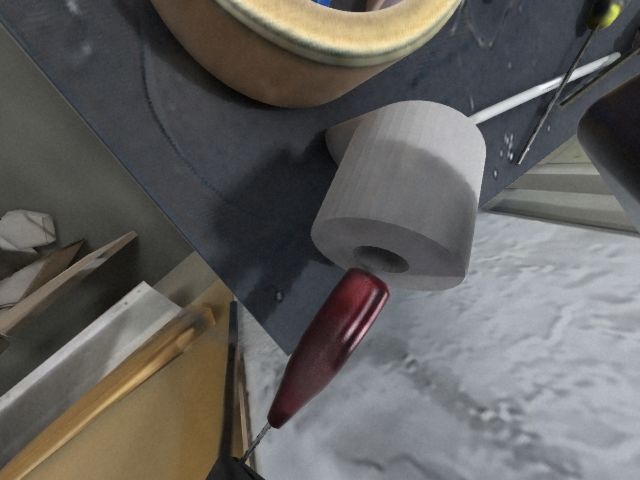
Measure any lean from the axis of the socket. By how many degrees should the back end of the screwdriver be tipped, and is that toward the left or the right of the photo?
17°, toward the right.

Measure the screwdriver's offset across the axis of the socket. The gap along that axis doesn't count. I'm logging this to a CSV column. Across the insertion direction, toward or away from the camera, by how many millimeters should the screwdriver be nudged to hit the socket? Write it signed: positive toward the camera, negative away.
2.9

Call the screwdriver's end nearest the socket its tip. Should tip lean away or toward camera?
away

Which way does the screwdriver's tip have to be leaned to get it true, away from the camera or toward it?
Away
